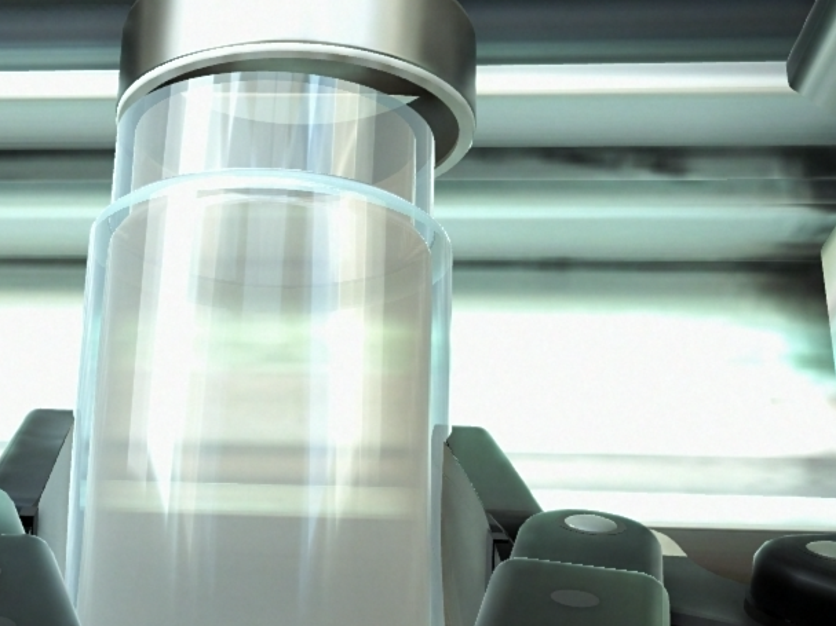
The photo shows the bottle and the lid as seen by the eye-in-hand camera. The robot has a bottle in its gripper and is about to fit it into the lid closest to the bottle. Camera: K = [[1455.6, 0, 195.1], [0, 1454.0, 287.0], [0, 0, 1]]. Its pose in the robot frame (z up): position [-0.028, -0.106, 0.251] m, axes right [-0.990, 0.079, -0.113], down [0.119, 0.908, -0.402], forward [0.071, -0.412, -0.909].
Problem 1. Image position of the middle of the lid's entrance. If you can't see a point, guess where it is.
(293, 134)

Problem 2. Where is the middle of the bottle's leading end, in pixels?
(274, 143)

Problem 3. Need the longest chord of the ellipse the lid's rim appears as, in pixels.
327 px

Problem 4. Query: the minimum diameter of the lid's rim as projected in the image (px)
142 px

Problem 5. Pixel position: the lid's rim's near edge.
(298, 55)

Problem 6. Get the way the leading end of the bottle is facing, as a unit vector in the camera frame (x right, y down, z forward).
[0.06, -0.94, 0.33]

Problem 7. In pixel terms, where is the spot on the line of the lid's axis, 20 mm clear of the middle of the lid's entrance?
(288, 286)

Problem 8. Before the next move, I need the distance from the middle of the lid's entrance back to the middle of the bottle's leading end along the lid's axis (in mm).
2 mm

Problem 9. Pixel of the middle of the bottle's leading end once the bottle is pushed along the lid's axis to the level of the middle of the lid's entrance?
(275, 126)

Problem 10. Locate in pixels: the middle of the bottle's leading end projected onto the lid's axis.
(293, 151)

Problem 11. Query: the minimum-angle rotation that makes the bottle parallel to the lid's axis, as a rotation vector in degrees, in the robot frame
[0, 0, 0]

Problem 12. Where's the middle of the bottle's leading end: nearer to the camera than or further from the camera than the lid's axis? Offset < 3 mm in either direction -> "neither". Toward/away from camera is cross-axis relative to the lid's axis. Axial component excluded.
neither

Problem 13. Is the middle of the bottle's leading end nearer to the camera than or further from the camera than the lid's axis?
nearer

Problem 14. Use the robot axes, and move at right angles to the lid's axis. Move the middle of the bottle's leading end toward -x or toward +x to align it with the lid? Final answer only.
-x

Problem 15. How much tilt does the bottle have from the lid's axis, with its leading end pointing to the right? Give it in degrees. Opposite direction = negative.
0

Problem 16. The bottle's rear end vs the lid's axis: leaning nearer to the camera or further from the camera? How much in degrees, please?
0°

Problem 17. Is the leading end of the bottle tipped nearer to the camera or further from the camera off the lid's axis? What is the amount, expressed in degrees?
0°

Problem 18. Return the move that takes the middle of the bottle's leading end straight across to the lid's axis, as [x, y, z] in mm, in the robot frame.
[-2.1, 0.2, -2.2]
